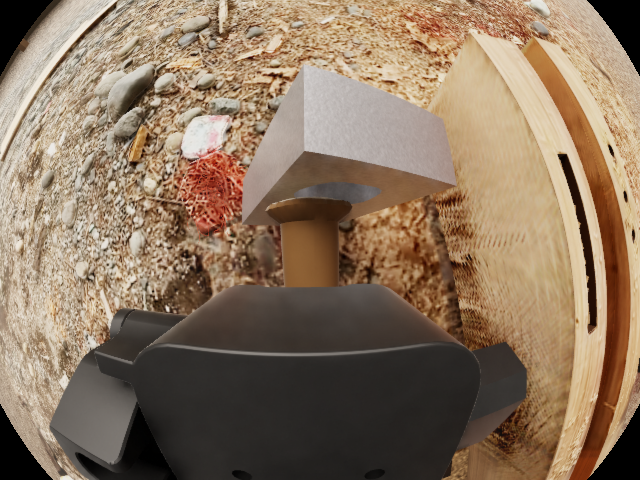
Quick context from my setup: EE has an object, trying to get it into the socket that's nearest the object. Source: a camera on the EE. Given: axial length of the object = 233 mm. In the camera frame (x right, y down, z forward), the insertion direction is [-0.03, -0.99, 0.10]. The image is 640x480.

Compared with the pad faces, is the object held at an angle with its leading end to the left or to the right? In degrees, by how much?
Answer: left, 1°

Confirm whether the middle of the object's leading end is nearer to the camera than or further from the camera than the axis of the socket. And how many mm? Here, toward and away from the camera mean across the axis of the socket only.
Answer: Unclear from this view: probably between 6 mm nearer and 4 mm further. I'd look again from closer, or from another side.

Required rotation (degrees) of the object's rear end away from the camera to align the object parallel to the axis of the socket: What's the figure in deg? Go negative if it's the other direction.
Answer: -3

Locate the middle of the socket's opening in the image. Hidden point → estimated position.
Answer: (337, 195)

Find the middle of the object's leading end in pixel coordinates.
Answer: (308, 200)

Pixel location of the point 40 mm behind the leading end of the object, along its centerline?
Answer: (310, 264)

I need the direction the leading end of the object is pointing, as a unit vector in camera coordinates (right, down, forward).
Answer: [-0.04, -1.00, 0.04]

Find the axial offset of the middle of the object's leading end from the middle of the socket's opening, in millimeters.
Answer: 3 mm

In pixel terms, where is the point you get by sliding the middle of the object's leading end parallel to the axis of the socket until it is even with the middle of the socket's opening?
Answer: (308, 196)
